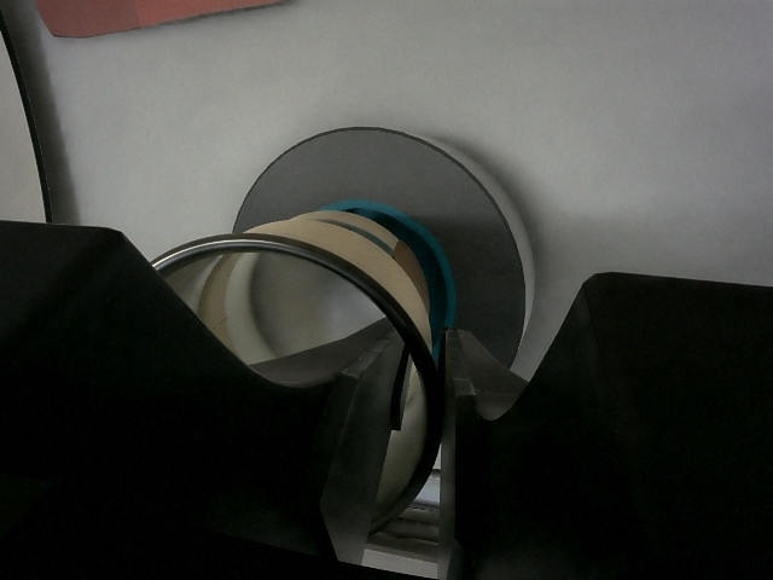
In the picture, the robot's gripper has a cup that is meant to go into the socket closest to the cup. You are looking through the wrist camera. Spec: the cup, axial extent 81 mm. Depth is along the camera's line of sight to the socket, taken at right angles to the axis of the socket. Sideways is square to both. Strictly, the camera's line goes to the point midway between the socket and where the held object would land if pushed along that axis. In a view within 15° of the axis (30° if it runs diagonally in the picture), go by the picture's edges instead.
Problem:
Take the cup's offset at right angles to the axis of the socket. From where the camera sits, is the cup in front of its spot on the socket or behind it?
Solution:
behind

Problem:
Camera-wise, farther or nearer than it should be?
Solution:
Farther

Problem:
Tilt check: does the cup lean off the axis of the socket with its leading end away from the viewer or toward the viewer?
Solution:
Away

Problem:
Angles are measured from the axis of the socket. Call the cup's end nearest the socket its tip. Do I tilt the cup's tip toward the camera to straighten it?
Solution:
Yes.

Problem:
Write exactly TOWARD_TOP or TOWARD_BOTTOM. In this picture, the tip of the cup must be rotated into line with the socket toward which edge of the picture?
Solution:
TOWARD_BOTTOM

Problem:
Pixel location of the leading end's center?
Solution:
(335, 299)

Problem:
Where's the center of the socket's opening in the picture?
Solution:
(359, 295)

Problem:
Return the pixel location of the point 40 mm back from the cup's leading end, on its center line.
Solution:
(308, 340)

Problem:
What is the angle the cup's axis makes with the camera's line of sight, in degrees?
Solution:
22°

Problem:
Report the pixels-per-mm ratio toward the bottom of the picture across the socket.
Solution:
2.5

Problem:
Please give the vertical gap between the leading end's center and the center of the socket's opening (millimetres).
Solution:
13 mm

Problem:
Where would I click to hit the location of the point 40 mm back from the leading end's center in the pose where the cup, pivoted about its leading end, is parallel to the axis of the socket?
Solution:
(275, 330)

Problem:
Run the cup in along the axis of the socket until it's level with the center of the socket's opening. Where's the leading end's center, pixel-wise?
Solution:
(350, 291)
